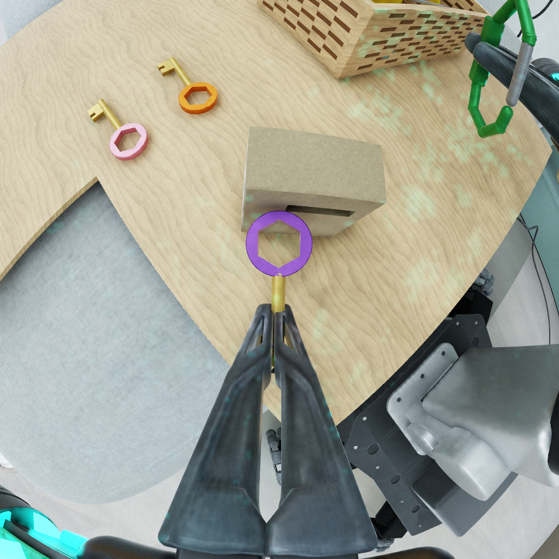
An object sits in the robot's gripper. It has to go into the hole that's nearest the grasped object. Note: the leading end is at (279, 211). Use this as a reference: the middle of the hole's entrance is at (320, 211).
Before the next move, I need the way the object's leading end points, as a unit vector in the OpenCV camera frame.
[0.02, -1.00, -0.05]
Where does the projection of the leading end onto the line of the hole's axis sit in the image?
(320, 216)
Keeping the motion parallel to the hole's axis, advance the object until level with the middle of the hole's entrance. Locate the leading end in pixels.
(280, 206)
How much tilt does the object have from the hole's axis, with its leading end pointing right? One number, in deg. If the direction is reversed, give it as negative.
0
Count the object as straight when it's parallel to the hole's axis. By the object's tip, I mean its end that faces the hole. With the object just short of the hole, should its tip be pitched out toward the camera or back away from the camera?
Back away from the camera
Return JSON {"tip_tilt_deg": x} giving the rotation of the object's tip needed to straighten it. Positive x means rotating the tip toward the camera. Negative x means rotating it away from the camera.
{"tip_tilt_deg": -7}
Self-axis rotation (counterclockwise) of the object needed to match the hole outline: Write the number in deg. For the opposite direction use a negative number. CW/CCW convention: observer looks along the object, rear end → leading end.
-10
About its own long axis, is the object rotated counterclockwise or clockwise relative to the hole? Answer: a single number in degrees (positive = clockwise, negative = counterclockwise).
-10
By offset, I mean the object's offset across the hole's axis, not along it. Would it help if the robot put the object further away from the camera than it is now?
Yes
